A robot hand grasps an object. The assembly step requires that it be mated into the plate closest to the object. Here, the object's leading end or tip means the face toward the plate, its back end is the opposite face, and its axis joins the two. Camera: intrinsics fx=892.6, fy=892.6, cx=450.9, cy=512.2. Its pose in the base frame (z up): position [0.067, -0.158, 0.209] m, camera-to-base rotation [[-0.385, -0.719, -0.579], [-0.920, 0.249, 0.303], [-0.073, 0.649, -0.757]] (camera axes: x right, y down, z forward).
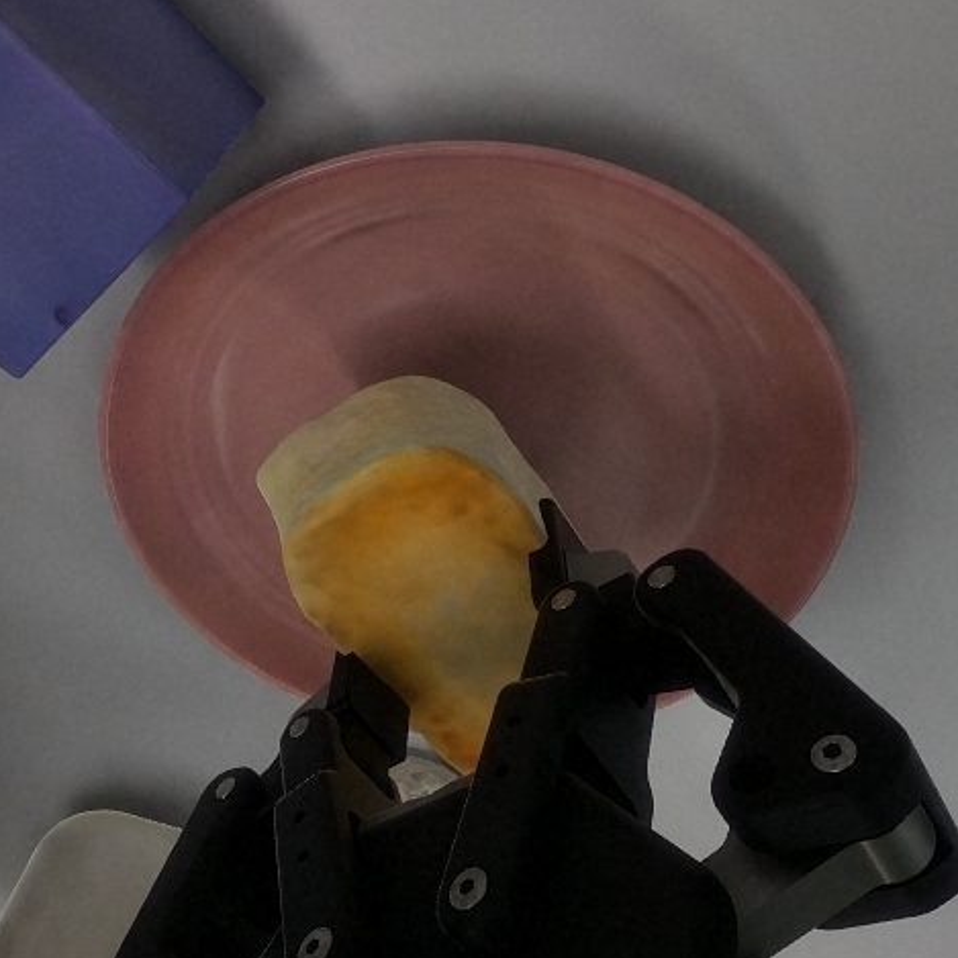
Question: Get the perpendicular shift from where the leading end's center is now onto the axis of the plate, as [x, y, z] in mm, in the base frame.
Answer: [-1.1, 0.0, 0.0]
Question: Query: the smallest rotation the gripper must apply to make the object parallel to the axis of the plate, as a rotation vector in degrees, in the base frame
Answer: [-9, -2, 0]
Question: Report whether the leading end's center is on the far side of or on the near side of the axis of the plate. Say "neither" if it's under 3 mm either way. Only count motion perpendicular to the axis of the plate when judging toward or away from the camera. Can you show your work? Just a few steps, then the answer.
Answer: Leading end at [463, 559], plate at [468, 520]
Gap along the axis ≈ 16.2 mm
Pushed straight in, it lands at [467, 517]
Its miss has a component of 2.8 px to the near side
Scale that way ≈ 2.81 px/mm
Offset = 2.8 / 2.81 = 1.0 mm
Answer: neither
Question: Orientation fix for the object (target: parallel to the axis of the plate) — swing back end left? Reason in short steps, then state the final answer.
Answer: Leading end at [463, 559]
30 mm back along its center line: [473, 640]
If it were straight, that would be at [455, 649]
The difference has a component of 17.4 px right
At about 4.39 px/mm, that's 17.4 / 4.39 = 4.0 mm
Its back end leans asin(4.0 / 30) = 8° that way, so its leading end points left
Answer: Yes
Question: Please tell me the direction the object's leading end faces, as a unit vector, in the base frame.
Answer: [-0.04, 0.16, -0.99]
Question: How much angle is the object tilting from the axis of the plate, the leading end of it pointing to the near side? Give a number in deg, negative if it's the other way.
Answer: -6
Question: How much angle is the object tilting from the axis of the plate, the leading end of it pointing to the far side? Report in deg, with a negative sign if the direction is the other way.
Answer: +6
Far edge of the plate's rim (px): [449, 733]
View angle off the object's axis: 38°
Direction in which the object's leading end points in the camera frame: [-0.07, -0.57, 0.82]
